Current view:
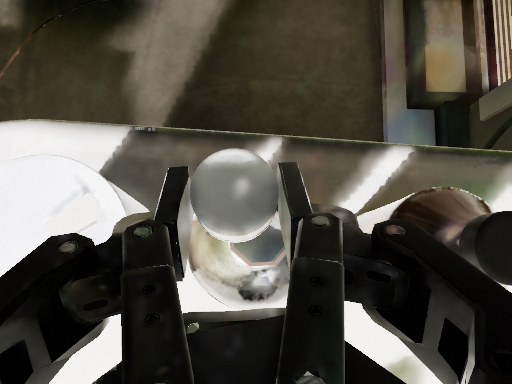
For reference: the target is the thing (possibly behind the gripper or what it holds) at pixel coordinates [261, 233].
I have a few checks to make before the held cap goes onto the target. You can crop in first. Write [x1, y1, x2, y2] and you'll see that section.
[110, 90, 330, 310]
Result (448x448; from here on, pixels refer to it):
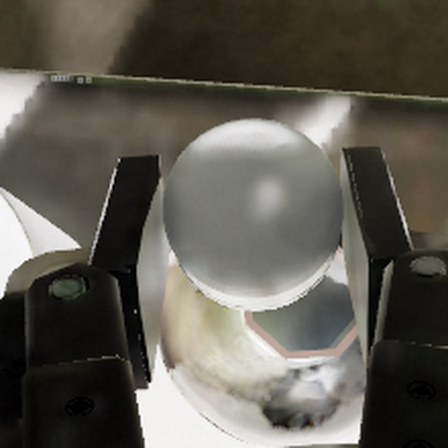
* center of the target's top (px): (307, 293)
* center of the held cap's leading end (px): (255, 225)
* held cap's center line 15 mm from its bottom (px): (255, 211)
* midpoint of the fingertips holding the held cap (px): (254, 197)
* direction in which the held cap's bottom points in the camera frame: [-0.04, 0.16, 0.99]
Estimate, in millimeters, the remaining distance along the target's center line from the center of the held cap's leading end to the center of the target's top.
Hard to tell from nearly end-on: probably 0 to 10 mm. A side view would help.
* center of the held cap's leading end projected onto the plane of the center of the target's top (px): (255, 229)
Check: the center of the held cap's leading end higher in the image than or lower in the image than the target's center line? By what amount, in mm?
11.8 mm higher
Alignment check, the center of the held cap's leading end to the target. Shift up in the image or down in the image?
down
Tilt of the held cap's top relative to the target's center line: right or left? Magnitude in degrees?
1 degree left
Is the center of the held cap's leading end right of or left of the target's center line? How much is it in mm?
9.9 mm left
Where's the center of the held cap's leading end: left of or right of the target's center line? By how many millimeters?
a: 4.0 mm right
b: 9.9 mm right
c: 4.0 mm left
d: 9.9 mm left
d
